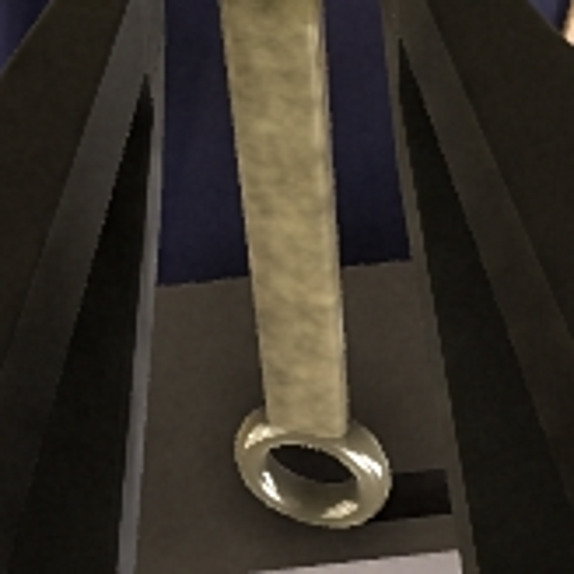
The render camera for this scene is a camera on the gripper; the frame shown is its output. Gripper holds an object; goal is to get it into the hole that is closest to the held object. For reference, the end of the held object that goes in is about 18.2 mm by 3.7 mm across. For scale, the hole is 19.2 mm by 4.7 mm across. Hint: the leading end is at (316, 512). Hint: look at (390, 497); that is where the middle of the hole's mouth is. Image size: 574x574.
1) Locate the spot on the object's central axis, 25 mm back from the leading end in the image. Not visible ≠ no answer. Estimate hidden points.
(303, 373)
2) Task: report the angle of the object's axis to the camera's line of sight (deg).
27
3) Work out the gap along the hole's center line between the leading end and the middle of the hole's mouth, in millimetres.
2
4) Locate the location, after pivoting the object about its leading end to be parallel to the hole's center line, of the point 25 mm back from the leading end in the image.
(300, 371)
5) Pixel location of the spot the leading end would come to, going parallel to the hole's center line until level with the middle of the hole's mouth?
(317, 525)
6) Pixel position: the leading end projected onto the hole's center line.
(389, 484)
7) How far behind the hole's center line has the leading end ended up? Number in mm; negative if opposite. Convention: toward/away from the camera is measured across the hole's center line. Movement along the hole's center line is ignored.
-2
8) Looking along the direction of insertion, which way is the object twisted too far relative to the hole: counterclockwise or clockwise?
clockwise
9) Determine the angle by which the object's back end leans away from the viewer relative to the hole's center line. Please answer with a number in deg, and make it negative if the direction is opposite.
-1
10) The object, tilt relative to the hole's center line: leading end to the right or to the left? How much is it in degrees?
1° left
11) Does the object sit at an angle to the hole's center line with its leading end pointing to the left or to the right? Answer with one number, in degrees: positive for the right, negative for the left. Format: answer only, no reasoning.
-1
